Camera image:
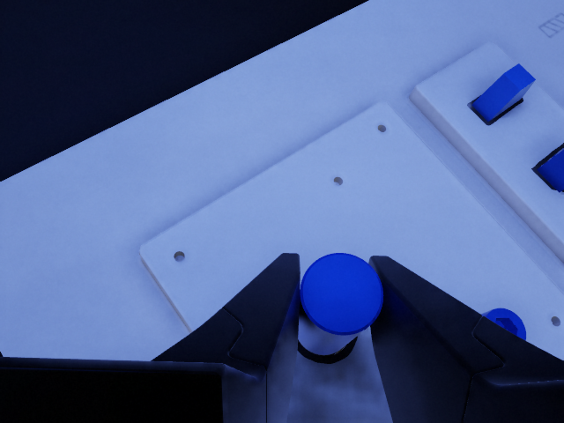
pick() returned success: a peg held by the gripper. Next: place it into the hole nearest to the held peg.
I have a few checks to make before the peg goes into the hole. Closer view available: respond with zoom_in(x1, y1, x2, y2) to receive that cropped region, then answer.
zoom_in(230, 210, 410, 390)
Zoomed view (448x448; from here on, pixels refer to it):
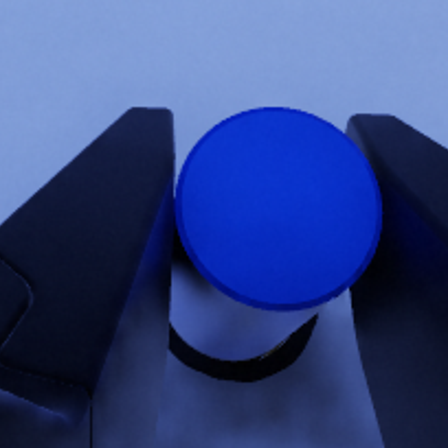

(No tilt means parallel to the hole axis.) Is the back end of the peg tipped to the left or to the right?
left

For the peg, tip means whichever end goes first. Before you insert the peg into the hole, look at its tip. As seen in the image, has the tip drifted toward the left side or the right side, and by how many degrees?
The right side, 9 degrees
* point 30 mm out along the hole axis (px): (301, 240)

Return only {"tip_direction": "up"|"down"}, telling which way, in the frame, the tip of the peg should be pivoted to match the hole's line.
{"tip_direction": "down"}

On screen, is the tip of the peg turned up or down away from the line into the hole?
up
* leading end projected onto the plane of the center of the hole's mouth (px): (212, 304)
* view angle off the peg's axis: 9 deg
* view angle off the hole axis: 17 deg
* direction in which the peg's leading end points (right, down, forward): [0.01, 0.36, 0.93]
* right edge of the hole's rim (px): (301, 294)
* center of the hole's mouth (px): (234, 292)
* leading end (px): (231, 289)

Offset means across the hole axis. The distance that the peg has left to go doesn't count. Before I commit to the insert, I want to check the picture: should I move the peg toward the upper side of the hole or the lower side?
Move it toward the upper side in the picture.

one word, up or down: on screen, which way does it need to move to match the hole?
up
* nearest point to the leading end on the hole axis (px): (254, 277)
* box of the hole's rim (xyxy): [167, 225, 300, 362]
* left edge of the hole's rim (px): (167, 290)
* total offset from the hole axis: 3.3 mm
